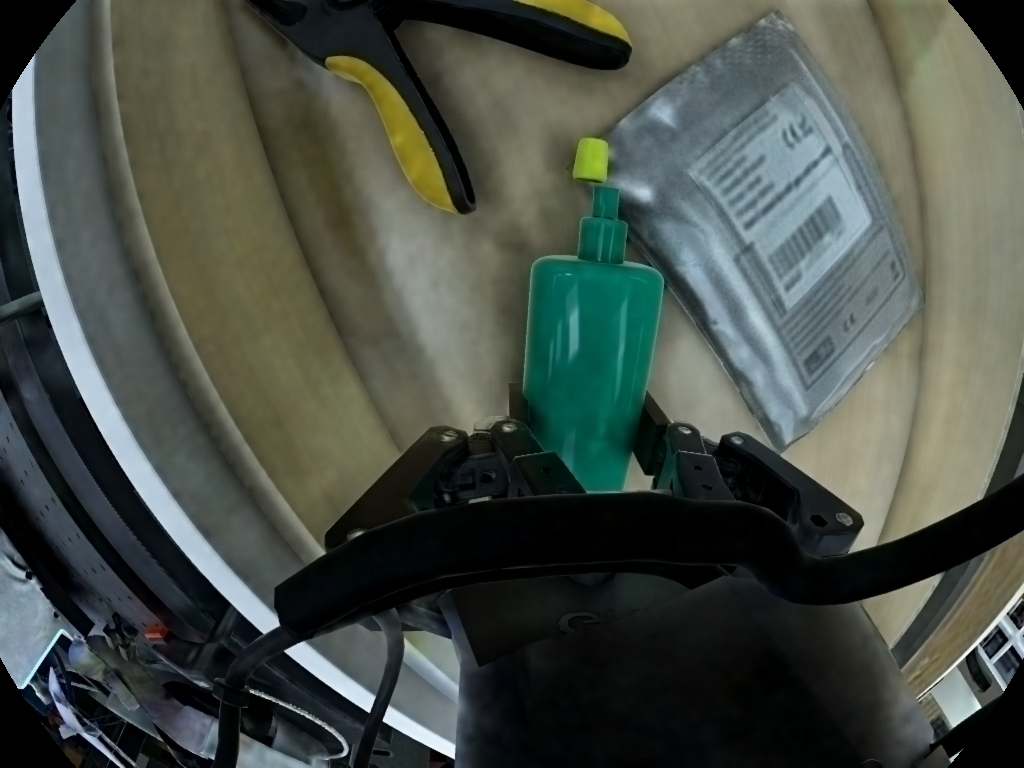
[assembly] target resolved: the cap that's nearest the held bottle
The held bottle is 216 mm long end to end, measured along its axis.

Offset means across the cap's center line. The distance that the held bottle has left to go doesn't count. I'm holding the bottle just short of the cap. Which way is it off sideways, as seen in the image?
Right.
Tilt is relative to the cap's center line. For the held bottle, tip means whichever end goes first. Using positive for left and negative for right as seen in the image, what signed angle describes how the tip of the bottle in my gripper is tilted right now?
4°
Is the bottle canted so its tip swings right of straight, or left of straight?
Left
